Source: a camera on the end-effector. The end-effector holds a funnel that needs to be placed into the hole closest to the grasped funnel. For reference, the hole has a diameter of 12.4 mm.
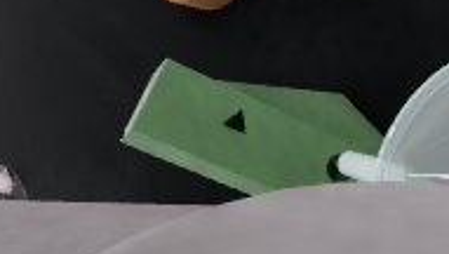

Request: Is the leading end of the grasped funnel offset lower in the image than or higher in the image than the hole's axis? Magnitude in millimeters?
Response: 1.1 mm higher

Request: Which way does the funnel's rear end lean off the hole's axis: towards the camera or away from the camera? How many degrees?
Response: 7° towards

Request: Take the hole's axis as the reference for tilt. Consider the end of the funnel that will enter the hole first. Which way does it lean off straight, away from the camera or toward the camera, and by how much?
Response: Away from the camera, 7°

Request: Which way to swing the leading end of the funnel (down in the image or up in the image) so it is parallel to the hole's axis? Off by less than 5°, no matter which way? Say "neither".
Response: Down

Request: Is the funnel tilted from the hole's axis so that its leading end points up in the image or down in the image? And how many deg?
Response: 14° up

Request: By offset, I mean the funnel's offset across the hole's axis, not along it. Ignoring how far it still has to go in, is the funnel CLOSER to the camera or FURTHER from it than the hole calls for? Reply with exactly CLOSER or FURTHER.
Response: FURTHER

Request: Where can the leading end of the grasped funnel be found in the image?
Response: (348, 163)

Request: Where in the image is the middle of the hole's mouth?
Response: (339, 168)

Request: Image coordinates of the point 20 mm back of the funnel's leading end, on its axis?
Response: (369, 169)

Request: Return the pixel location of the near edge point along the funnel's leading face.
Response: (337, 166)

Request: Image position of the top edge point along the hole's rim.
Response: (335, 154)

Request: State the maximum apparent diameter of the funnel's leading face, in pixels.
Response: 24

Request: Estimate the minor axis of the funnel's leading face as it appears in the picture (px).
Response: 21

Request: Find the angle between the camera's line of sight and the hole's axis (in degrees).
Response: 28

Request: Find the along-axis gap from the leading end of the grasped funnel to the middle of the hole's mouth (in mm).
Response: 3.2

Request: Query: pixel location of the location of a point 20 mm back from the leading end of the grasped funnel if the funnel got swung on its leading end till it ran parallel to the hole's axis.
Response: (372, 156)

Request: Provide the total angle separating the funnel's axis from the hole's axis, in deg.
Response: 15

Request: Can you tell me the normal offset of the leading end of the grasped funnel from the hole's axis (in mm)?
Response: 3.4
